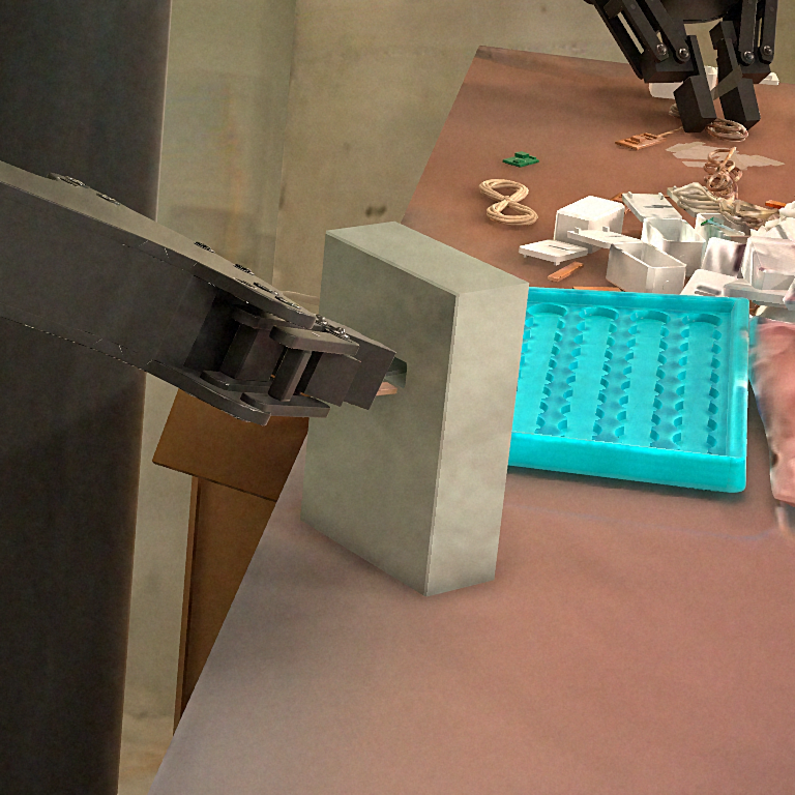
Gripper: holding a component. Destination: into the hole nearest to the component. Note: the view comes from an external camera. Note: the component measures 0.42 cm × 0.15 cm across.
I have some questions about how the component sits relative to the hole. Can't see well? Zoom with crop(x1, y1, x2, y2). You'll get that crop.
crop(340, 310, 470, 440)
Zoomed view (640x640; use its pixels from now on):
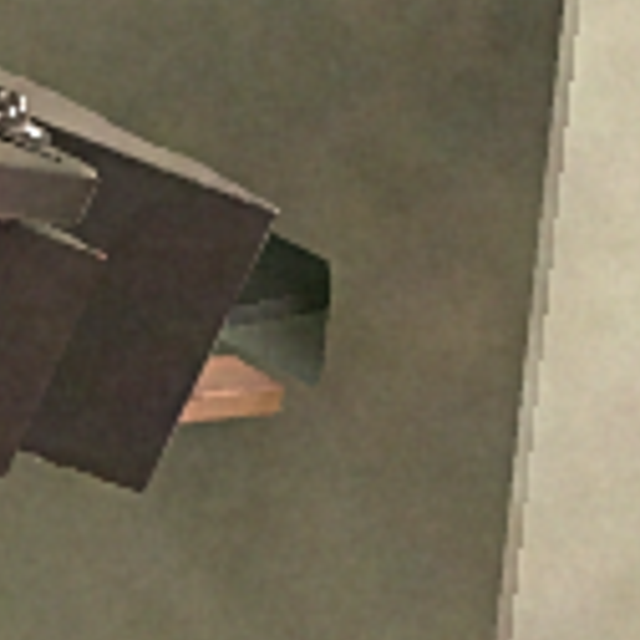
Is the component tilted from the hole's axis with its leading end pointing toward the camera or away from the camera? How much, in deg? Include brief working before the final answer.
Leading end at [257, 384]
10 mm back along its center line: [96, 401]
If it were straight, that would be at [94, 414]
The difference has a component of 4.1 px toward the camera
At about 12.44 px/mm, that's 4.1 / 12.44 = 0.3 mm
Its back end leans asin(0.3 / 10) = 2° that way, so its leading end points away from the camera
Answer: away, 2°
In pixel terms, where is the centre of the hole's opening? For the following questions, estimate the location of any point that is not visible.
[267, 296]
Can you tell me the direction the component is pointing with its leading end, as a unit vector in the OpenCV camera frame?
[0.77, -0.09, 0.63]
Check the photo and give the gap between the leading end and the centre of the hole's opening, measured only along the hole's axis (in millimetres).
1.4 mm
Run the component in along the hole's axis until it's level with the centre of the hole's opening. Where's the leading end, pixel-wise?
[279, 380]
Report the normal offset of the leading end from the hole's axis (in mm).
4.1 mm
